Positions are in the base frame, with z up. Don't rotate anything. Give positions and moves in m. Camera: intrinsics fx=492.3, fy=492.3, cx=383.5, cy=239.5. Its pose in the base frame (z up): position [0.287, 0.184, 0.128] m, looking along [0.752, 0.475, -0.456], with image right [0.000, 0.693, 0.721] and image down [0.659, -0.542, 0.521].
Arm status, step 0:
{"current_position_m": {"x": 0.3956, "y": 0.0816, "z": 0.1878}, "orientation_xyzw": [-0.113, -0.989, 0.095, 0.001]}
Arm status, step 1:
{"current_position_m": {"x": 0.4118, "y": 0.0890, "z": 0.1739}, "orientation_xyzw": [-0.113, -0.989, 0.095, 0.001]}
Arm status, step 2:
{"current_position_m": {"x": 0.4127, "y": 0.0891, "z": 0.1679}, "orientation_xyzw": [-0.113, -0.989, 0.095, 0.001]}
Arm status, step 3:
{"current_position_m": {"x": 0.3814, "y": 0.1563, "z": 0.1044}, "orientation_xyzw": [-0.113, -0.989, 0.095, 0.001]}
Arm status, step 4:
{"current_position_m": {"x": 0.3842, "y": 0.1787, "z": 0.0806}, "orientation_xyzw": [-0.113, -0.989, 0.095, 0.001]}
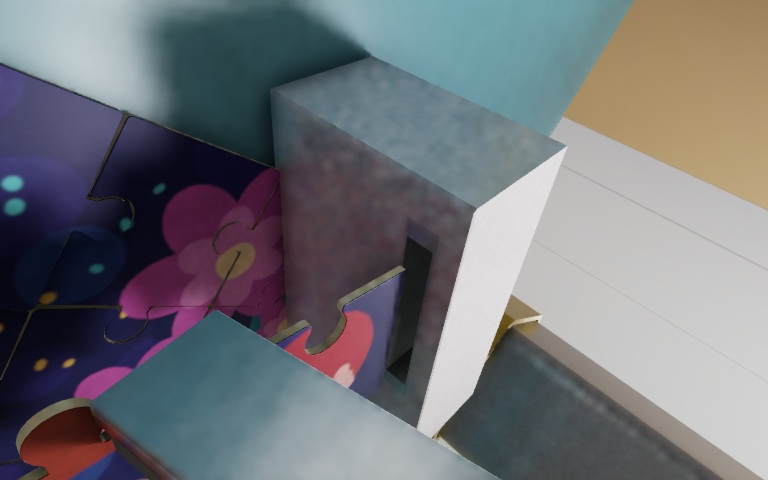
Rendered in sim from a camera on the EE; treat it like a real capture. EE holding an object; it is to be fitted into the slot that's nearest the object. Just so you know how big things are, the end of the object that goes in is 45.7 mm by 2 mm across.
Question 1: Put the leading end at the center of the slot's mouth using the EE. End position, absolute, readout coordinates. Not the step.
{"x": 0.3815, "y": 0.1827, "z": 0.0821}
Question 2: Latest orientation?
[-0.113, -0.989, 0.095, 0.001]
